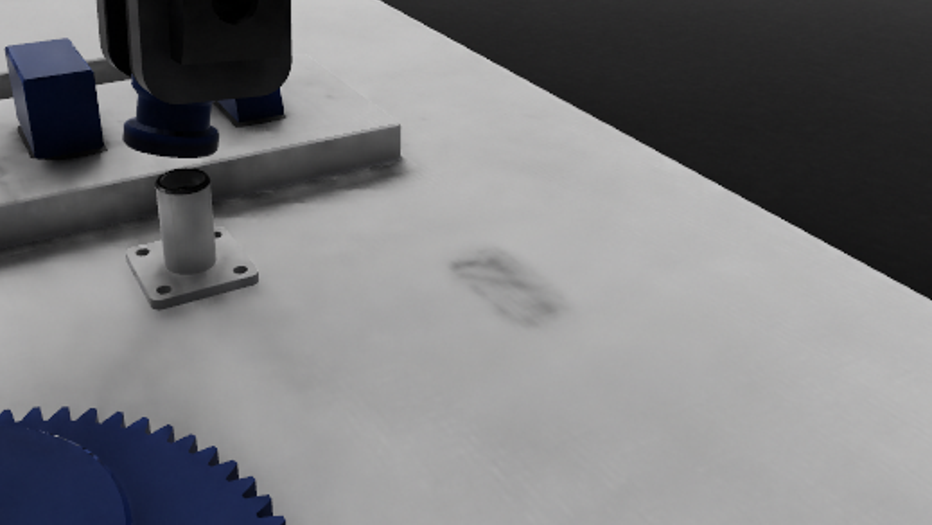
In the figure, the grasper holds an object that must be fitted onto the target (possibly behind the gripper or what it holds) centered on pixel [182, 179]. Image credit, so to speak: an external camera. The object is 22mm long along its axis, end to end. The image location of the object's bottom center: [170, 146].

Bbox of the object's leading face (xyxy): [122, 135, 217, 159]
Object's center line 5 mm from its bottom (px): [173, 115]
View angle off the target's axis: 63.6°
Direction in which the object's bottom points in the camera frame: [-0.15, 0.96, 0.24]
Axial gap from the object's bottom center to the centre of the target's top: 4.5 mm
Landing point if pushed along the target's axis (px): [173, 172]
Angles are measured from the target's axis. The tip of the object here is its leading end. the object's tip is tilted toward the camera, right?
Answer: yes
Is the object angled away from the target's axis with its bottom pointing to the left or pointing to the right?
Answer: Left
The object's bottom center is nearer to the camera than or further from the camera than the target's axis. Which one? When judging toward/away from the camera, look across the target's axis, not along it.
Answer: Further
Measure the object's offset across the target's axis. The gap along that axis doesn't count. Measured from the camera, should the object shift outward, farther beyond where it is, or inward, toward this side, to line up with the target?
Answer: Inward
